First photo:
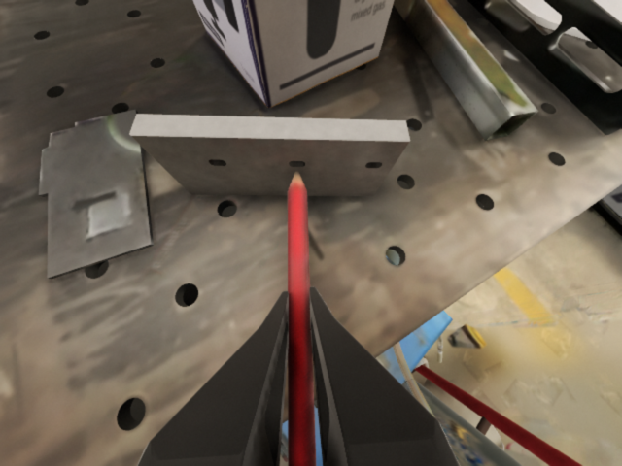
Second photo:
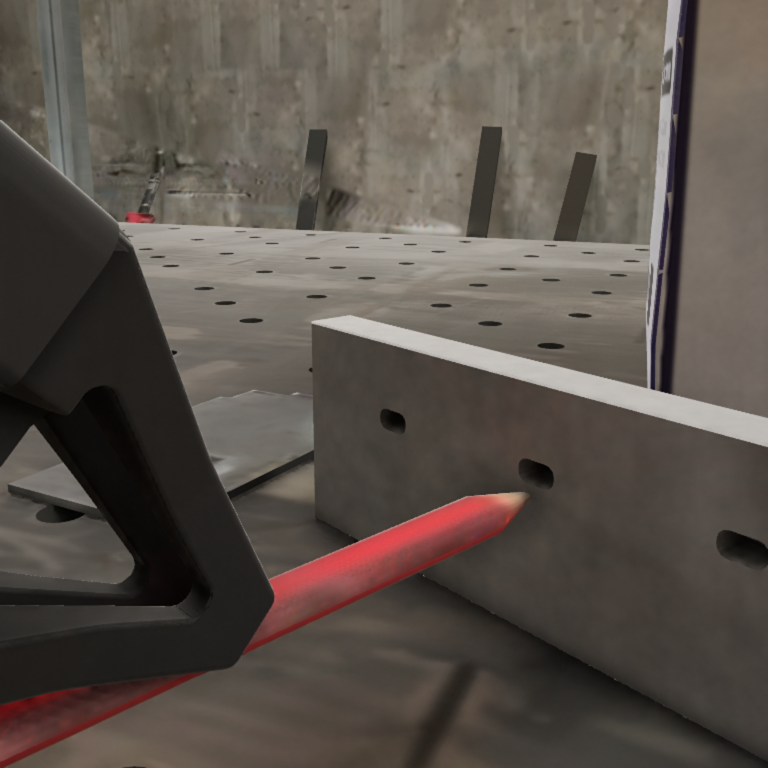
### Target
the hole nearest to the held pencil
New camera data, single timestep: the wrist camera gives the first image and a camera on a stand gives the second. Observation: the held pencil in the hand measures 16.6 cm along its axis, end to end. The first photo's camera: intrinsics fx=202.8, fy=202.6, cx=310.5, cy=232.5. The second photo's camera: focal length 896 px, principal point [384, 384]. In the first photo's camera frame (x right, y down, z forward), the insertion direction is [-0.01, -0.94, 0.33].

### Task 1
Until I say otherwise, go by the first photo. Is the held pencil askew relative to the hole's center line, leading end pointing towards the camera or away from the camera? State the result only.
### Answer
towards
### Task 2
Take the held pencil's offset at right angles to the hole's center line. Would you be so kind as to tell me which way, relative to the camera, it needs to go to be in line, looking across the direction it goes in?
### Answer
Toward the camera
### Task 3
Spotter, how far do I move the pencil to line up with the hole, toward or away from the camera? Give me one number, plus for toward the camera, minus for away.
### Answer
+4.6 mm
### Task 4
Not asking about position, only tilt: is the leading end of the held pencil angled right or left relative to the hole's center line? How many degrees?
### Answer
left, 1.4°
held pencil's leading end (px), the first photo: [297, 172]
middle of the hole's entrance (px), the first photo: [297, 164]
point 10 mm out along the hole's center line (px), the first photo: [296, 176]
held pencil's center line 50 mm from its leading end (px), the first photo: [298, 243]
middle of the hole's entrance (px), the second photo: [535, 474]
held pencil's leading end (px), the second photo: [525, 495]
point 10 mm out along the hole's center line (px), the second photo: [506, 484]
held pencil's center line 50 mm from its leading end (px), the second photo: [361, 568]
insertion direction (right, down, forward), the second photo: [0.77, -0.17, 0.62]
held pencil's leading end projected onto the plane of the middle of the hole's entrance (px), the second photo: [534, 492]
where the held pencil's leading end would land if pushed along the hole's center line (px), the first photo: [297, 168]
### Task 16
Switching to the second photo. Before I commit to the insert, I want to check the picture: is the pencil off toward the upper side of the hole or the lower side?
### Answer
It's off toward the lower side in the picture.
